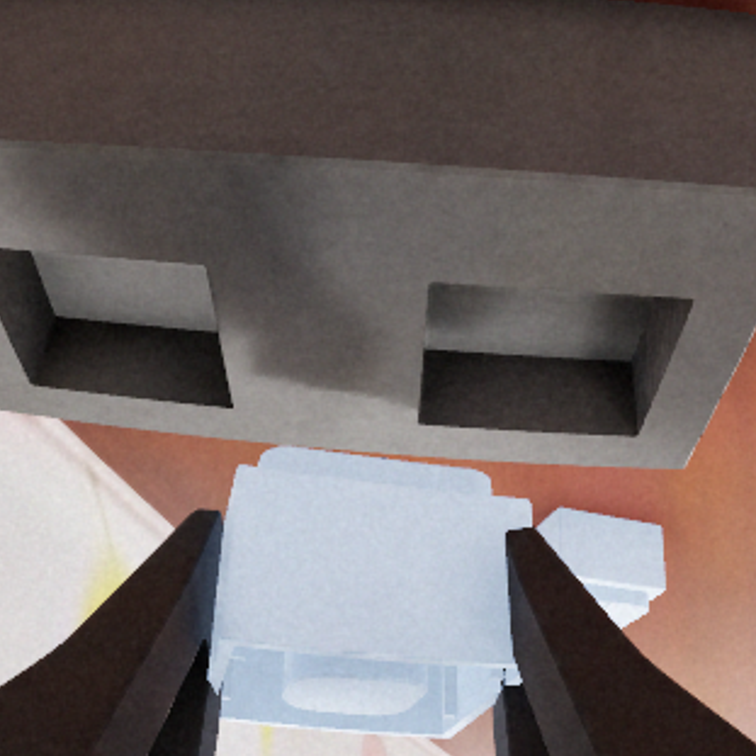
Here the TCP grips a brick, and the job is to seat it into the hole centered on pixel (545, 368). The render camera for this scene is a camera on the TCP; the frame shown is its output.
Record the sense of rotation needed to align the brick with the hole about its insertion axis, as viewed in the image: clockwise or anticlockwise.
anticlockwise
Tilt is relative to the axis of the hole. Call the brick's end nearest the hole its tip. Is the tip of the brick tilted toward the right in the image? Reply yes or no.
no
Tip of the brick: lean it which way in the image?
Right
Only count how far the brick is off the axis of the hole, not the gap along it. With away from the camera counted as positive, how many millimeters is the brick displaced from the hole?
-4 mm
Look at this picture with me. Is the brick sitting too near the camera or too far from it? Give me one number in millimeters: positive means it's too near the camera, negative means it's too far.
+4 mm
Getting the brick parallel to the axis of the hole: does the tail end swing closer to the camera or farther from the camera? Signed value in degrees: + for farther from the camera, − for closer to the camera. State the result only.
+1
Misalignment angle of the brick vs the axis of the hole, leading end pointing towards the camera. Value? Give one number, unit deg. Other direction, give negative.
-1
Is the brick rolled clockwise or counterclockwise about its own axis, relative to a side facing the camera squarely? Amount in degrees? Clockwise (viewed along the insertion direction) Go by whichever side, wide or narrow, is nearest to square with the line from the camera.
Clockwise, 12°
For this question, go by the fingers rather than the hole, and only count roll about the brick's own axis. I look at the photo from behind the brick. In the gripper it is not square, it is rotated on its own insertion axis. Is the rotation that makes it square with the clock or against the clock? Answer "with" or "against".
against
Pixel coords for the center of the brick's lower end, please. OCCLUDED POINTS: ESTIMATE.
(358, 508)
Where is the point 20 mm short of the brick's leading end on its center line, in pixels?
(354, 665)
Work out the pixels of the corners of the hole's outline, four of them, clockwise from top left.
(428, 282), (695, 298), (637, 436), (417, 424)
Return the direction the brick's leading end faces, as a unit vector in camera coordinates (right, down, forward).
[0.02, -0.71, 0.71]
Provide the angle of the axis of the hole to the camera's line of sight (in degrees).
55°
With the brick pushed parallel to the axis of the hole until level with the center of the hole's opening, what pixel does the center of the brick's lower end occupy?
(376, 343)
